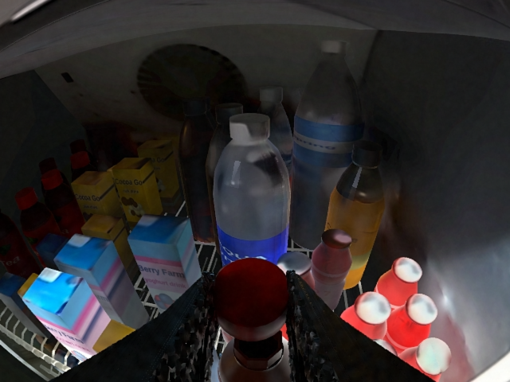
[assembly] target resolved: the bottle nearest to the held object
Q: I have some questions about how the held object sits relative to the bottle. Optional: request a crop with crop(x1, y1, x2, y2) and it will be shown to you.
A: crop(160, 230, 310, 380)
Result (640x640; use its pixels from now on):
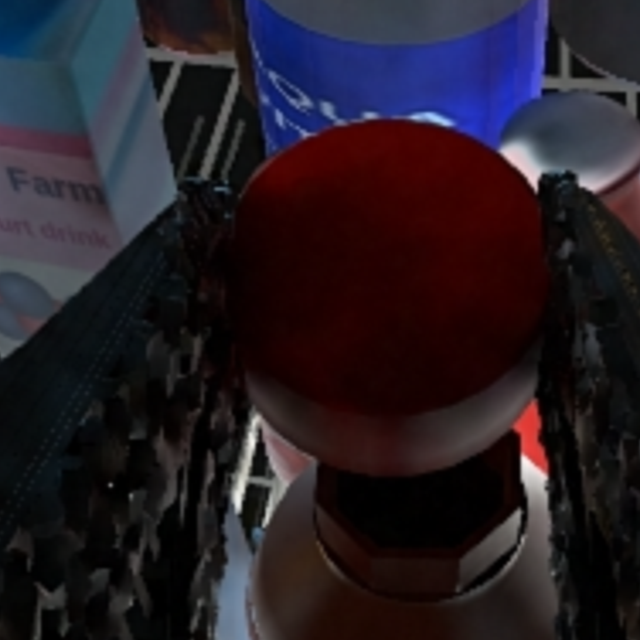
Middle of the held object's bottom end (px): (391, 324)
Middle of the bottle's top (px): (418, 467)
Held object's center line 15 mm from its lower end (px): (388, 258)
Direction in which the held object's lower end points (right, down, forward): [0.01, 0.74, 0.68]
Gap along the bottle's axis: 27.8 mm
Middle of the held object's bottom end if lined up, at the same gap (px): (416, 338)
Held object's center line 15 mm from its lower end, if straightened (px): (387, 228)
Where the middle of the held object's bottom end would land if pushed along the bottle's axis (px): (397, 454)
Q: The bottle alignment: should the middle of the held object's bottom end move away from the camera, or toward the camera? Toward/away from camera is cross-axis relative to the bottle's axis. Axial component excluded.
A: Toward
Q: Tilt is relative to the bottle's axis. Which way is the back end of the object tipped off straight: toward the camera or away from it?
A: The back end is tipped toward the camera.
